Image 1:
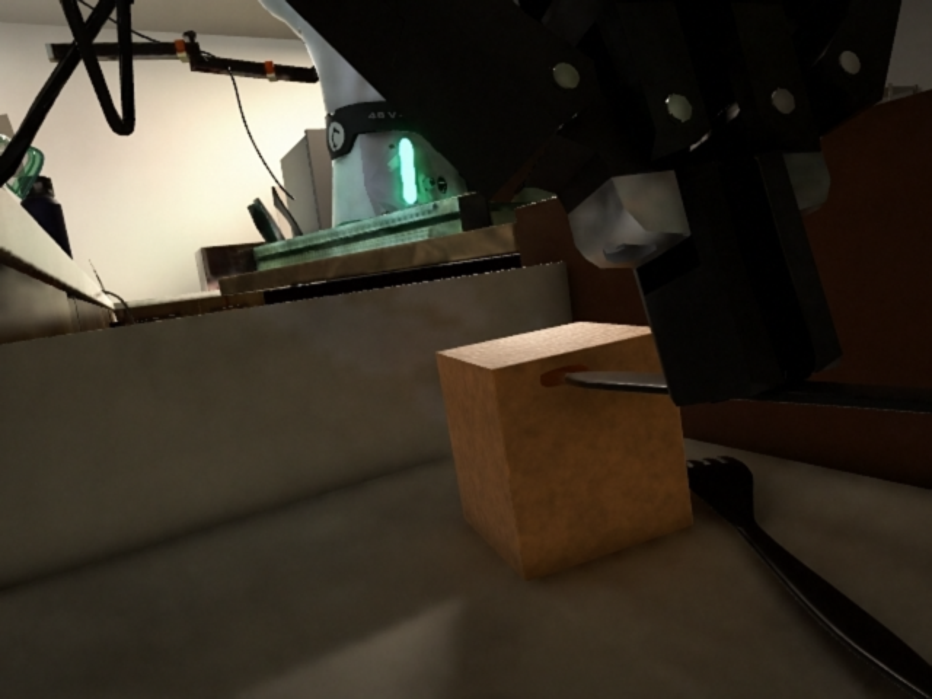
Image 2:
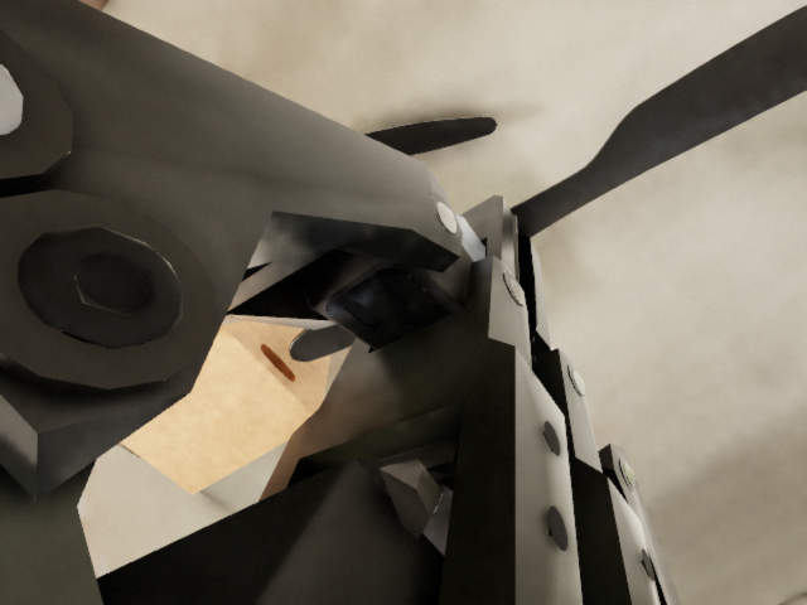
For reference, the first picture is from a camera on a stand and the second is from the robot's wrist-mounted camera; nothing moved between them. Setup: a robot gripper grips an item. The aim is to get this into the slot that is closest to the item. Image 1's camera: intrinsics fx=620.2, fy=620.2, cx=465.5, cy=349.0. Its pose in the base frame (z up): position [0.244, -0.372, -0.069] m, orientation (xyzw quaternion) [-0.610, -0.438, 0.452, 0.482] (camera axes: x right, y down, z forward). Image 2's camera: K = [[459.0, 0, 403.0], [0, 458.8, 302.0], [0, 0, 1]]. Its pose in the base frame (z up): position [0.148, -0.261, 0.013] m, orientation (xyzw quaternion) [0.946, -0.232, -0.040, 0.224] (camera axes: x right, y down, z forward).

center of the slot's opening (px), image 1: (565, 375)
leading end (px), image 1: (572, 378)
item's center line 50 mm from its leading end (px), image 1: (698, 385)
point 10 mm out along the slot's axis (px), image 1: (583, 380)
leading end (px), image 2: (292, 356)
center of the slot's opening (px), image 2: (278, 363)
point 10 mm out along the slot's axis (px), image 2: (304, 346)
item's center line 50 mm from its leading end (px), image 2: (435, 271)
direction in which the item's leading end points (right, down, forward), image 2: [-0.82, 0.48, 0.32]
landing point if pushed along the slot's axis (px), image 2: (279, 364)
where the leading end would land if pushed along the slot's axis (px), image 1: (563, 375)
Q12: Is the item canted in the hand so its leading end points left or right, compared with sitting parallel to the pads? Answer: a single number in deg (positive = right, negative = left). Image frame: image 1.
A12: 0
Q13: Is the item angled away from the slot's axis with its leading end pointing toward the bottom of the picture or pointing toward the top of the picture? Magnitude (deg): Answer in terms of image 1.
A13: down, 5°
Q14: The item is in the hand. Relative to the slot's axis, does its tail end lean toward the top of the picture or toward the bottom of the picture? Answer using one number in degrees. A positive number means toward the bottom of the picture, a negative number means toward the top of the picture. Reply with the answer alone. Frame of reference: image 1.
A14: -5
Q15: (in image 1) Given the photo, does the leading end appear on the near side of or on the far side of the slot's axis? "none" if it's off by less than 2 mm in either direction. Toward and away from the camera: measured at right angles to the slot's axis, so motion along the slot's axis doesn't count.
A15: none
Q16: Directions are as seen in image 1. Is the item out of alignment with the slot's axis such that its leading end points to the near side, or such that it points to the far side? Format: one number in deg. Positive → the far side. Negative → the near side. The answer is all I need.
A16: +1
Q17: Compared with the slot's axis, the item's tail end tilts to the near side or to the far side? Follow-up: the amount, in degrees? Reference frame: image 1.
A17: near side, 1°
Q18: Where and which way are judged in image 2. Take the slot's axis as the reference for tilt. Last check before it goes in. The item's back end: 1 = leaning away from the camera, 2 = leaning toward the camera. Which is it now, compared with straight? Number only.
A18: 2
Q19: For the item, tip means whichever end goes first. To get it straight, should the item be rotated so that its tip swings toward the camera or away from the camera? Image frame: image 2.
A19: Toward the camera
